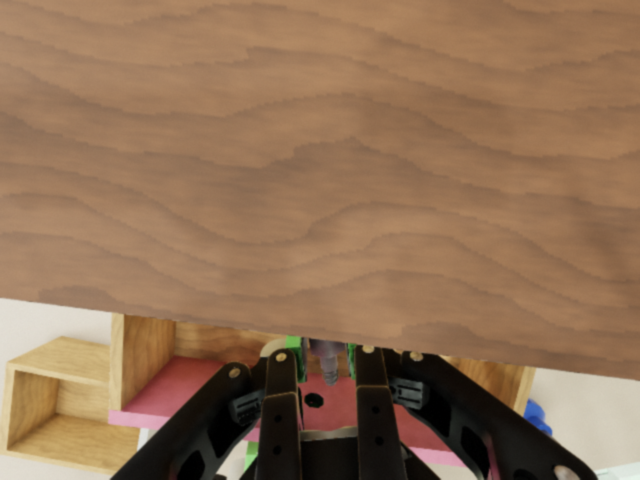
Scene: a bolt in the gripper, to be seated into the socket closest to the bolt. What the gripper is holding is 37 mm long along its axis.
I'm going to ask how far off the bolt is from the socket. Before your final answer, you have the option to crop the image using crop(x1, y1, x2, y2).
crop(280, 340, 380, 440)
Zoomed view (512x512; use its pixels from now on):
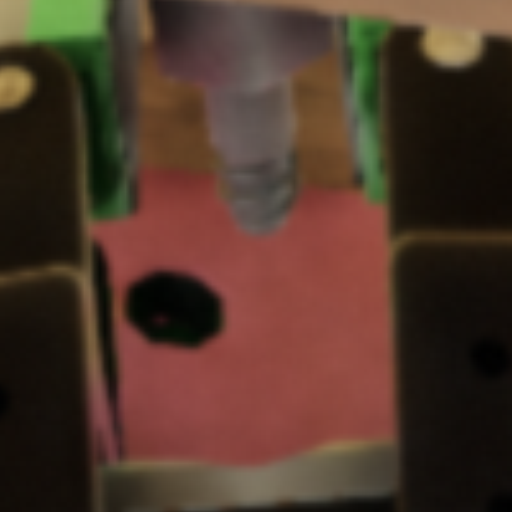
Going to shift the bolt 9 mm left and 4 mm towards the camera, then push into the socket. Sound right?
No. Swing the bolt's back end 14 degrees right and 3 degrees away from the camera, pivoting on its leading end. Then make that move, and slide it straight in.
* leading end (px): (262, 221)
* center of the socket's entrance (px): (175, 302)
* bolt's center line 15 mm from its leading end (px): (249, 104)
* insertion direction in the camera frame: [-0.14, 0.98, 0.14]
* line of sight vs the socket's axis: 51 degrees
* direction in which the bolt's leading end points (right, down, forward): [0.11, 0.98, 0.16]
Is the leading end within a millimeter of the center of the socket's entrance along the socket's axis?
no
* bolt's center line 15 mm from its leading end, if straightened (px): (281, 103)
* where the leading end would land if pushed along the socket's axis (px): (251, 291)
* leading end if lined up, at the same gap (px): (185, 231)
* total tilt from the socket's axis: 14 degrees
